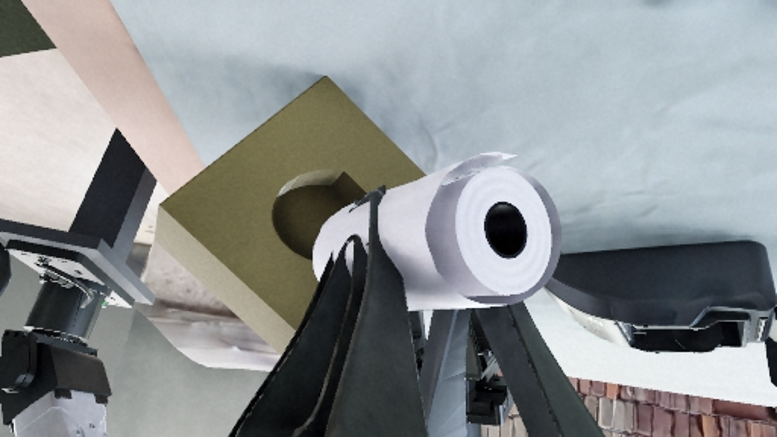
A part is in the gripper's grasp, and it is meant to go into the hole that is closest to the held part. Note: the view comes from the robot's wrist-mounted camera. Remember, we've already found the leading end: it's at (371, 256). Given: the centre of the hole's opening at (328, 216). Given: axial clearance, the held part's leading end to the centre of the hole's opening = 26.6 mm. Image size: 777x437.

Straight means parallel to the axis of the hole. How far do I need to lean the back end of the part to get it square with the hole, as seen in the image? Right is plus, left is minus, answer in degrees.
-4.4°

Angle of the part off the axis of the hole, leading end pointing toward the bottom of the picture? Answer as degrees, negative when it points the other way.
-8.7

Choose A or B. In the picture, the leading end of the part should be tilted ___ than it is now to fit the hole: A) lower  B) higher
A

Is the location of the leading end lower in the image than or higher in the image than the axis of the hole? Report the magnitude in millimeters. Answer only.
21.6 mm lower

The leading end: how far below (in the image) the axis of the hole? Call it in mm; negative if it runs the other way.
21.6

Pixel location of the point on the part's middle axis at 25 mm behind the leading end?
(415, 246)

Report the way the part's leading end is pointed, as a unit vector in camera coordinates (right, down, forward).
[-0.50, 0.17, 0.85]

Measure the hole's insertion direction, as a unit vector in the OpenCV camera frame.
[-0.44, 0.33, 0.84]

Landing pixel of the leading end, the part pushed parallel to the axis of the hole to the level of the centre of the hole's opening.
(340, 276)

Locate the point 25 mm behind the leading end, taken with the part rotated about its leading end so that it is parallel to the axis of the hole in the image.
(409, 231)
